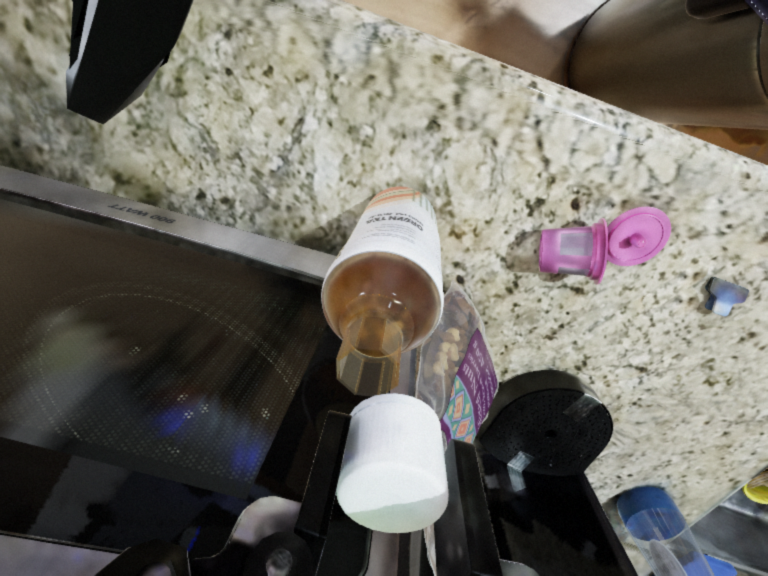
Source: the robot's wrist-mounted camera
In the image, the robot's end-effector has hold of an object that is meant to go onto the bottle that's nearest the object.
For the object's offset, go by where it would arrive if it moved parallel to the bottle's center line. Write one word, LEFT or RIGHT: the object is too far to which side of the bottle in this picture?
RIGHT

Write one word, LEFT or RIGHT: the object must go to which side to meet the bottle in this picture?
LEFT

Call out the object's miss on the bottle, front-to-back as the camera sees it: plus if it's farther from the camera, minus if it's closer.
+2.0 mm

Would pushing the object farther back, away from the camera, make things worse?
Yes

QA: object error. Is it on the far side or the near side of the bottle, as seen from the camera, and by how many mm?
Far side, 2.0 mm
